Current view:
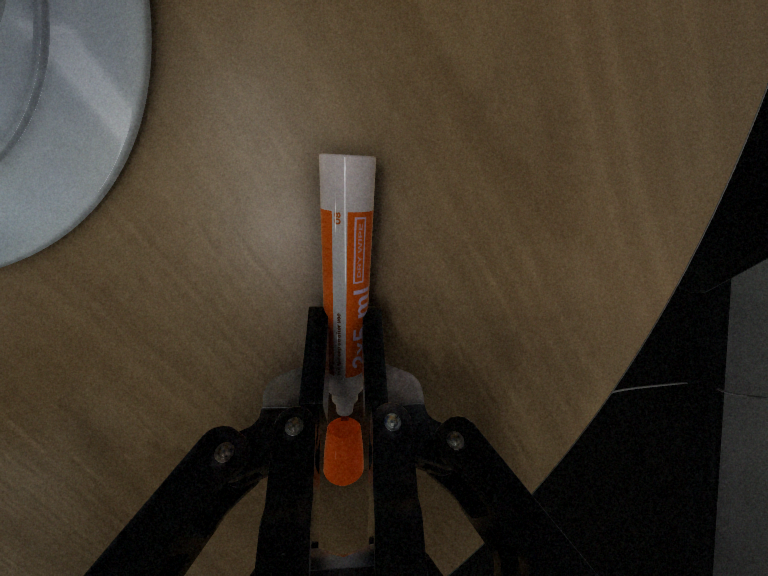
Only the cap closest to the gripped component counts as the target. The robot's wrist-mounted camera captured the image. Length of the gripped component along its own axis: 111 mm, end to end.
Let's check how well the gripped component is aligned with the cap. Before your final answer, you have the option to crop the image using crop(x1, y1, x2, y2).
crop(270, 370, 390, 490)
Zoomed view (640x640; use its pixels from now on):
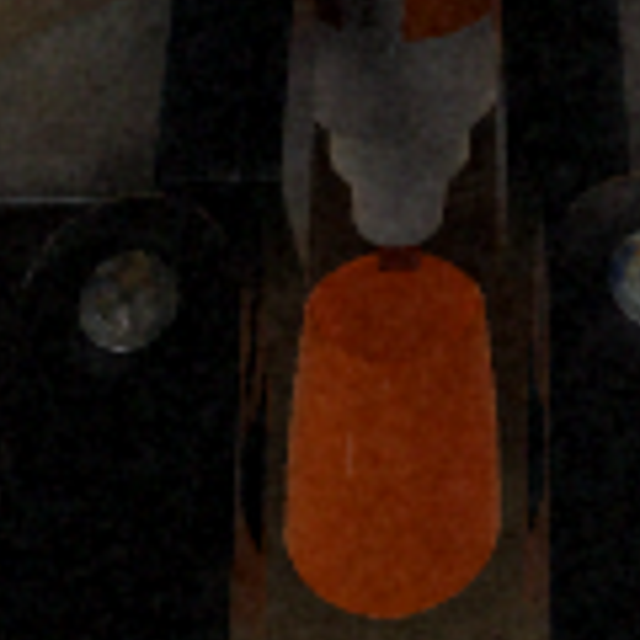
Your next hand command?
Tilt the gripped component's rear end 5° to the far side, pivoting on its leading end. Move the gripped component 2 mm to the near side. Then slide it straight in.
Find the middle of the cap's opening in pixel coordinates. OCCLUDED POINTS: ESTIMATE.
(395, 308)
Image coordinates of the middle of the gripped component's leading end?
(397, 263)
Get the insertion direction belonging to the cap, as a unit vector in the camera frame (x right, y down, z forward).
[-0.05, 0.96, 0.29]
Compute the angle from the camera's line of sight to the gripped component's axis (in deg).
47°
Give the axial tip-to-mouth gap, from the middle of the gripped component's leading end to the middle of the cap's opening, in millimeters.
3 mm
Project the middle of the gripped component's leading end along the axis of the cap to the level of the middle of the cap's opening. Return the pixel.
(397, 290)
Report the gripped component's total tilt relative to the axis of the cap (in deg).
5°
